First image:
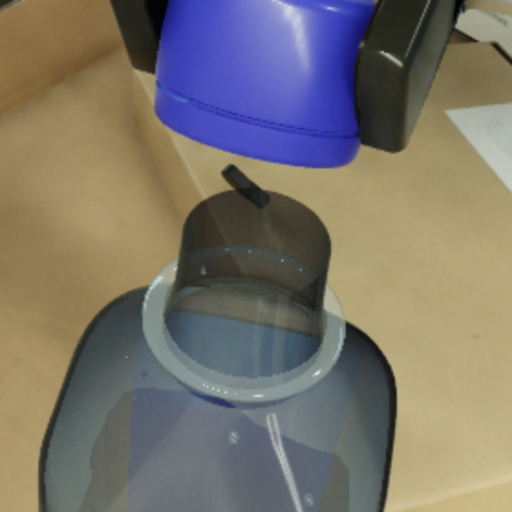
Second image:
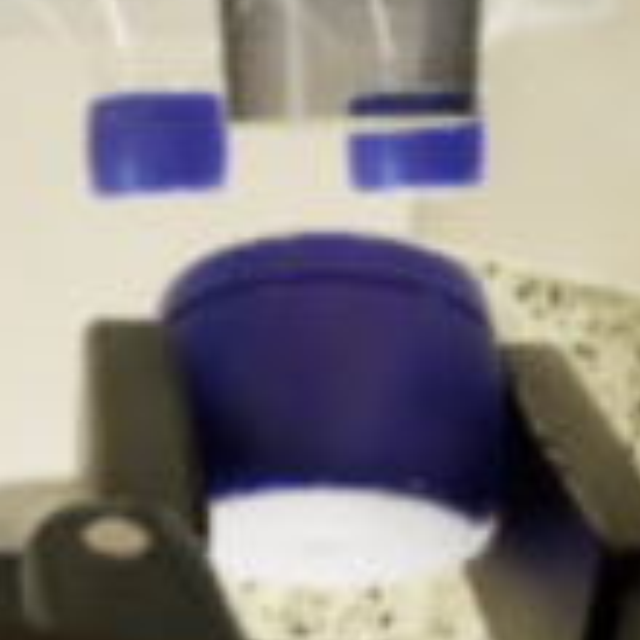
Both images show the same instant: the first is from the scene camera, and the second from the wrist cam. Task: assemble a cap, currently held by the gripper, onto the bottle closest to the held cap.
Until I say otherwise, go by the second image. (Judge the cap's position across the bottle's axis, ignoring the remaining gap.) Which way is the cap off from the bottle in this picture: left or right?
left
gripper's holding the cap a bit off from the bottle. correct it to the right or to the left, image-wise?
to the right
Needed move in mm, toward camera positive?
-4 mm
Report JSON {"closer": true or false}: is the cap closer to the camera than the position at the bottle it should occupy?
{"closer": true}
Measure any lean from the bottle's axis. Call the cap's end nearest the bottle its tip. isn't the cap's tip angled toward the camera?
no
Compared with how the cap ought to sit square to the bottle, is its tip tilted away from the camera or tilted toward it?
Away from the camera
